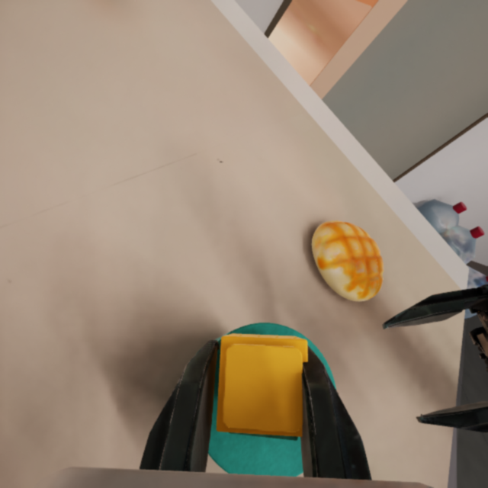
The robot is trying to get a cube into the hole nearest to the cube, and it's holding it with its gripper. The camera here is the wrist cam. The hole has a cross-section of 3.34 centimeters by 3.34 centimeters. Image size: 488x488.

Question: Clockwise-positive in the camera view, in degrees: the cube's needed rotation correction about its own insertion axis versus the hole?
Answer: 4.6°
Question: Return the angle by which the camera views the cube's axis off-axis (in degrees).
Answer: 7.3 degrees
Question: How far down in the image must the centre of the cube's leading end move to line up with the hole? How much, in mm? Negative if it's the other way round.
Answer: 13.8
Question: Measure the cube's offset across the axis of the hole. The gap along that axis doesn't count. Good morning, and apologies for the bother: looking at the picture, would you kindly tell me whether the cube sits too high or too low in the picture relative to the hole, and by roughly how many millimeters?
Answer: Too high, by 13.8 mm
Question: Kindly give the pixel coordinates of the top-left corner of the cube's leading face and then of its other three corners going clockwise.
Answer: (231, 333), (296, 336), (296, 408), (227, 404)
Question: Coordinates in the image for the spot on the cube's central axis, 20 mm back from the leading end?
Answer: (262, 376)
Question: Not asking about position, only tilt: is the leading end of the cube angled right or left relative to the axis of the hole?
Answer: Right
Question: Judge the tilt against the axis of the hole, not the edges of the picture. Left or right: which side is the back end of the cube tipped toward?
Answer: Left
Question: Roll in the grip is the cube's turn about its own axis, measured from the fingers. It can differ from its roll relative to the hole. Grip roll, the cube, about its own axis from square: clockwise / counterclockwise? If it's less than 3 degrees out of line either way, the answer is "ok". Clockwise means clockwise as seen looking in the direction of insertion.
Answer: ok
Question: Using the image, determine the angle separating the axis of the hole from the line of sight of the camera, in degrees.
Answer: 13.1 degrees
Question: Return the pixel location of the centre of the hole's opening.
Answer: (266, 398)
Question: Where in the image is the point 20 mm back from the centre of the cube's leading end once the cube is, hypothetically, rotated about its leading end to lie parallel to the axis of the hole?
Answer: (269, 374)
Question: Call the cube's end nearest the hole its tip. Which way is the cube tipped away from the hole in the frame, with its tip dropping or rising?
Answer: rising
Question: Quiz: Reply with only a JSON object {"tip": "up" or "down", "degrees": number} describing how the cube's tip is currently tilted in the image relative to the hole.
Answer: {"tip": "up", "degrees": 2.0}
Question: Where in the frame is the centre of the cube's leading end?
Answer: (262, 369)
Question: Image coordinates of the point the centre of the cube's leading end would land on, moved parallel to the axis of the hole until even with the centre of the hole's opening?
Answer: (260, 368)
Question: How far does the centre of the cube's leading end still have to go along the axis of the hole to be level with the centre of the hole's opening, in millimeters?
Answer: Can't tell exactly when looking along the axis: about 0 to 13 mm. A look from the side would settle it.
